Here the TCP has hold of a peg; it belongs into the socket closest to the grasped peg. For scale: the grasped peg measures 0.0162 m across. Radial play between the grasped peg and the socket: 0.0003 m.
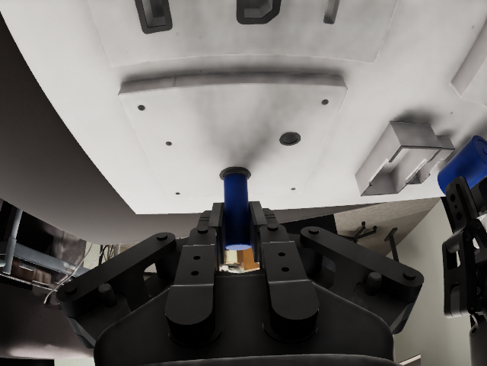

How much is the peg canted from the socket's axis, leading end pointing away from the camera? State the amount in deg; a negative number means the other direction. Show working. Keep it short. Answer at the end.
Leading end at (235, 177)
30 mm back along its center line: (237, 218)
If it were straight, that would be at (237, 218)
The difference has a component of 0.5 px further from the camera
At about 0.58 px/mm, that's 0.5 / 0.58 = 0.9 mm
Its rear end leans asin(0.9 / 30) = 2° that way, so its leading end points nearer to the camera
So: -2
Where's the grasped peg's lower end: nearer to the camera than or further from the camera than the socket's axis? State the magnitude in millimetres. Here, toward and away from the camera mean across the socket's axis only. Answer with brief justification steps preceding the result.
Leading end at (235, 177), socket at (235, 175)
Gap along the axis ≈ 0.4 mm
Pushed straight in, it lands at (235, 177)
Its miss has a component of 2.0 px further from the camera
Scale that way ≈ 0.75 px/mm
Offset = 2.0 / 0.75 = 2.7 mm
So: 2.7 mm further
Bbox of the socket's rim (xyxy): [222, 168, 247, 181]
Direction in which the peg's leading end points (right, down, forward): [-0.05, -0.88, 0.47]
